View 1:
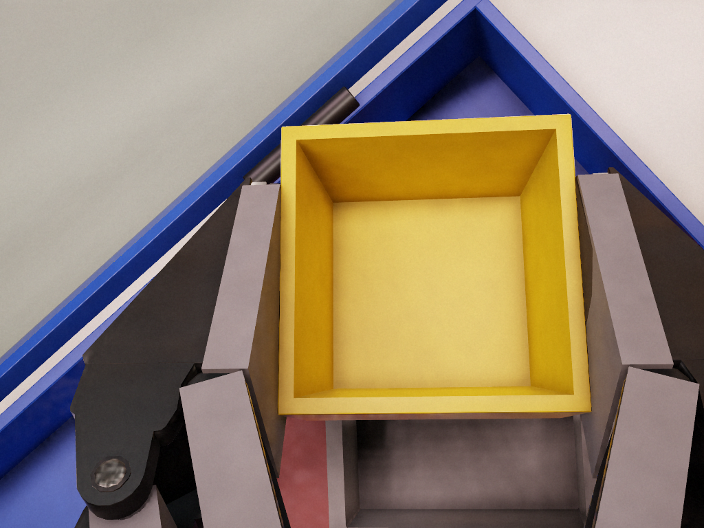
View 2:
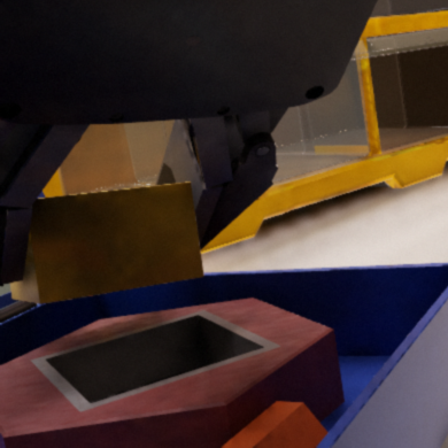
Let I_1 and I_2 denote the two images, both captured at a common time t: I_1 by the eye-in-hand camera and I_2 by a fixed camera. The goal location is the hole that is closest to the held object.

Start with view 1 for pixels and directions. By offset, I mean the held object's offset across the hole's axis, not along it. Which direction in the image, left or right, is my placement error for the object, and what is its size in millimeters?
Left, 4.3 mm
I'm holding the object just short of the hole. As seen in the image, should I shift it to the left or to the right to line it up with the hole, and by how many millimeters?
To the right, 4.3 mm
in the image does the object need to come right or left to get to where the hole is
right
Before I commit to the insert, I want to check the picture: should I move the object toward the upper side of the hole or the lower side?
Move it toward the lower side in the picture.
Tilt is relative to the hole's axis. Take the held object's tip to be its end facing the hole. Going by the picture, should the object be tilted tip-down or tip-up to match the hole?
tip-up
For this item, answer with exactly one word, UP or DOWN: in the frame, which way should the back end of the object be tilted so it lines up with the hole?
DOWN
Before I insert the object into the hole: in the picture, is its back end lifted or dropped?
Lifted
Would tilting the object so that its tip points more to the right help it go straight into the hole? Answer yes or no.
yes
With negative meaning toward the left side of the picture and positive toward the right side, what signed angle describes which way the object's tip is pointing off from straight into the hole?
-5°
